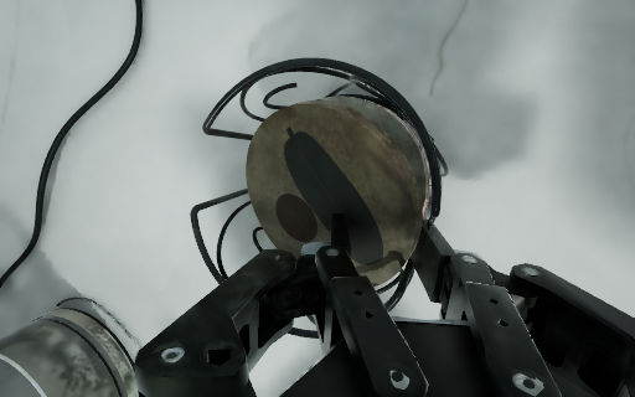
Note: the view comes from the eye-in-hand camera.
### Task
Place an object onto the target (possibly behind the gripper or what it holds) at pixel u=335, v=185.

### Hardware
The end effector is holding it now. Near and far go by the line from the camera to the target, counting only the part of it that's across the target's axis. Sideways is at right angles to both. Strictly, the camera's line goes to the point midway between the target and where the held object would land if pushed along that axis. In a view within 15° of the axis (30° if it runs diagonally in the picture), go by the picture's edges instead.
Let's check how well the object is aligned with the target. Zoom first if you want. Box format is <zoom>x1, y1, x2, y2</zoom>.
<zoom>120, 0, 510, 390</zoom>
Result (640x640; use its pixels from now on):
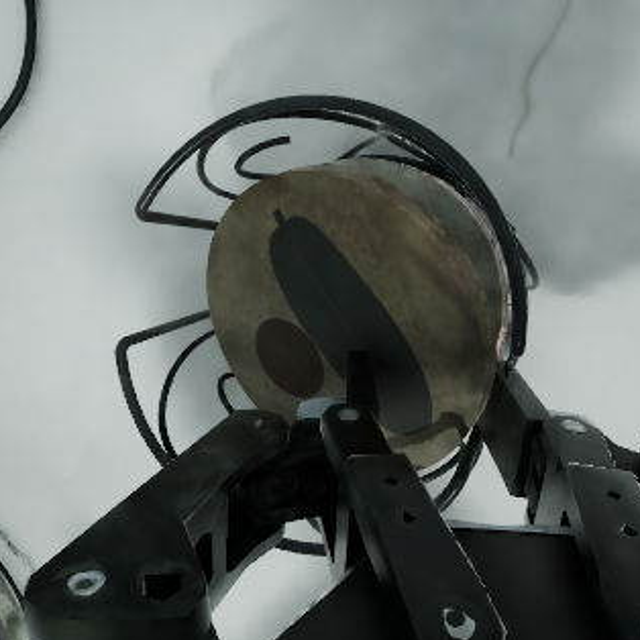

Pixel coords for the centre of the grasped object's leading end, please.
[342, 325]

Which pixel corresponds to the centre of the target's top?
[353, 305]

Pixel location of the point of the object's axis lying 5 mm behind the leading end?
[333, 331]

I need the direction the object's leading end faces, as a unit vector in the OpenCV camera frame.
[0.56, -0.40, 0.72]

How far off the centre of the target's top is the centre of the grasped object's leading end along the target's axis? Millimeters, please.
21 mm

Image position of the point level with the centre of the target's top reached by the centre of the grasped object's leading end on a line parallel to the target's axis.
[360, 315]

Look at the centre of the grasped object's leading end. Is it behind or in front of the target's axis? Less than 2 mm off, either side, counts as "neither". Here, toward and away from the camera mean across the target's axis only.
neither

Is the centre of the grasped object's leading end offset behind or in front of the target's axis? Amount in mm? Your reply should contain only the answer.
In front, 1 mm

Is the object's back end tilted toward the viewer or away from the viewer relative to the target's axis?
Away

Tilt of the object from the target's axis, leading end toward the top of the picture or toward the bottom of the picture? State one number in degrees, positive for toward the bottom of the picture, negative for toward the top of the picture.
-6
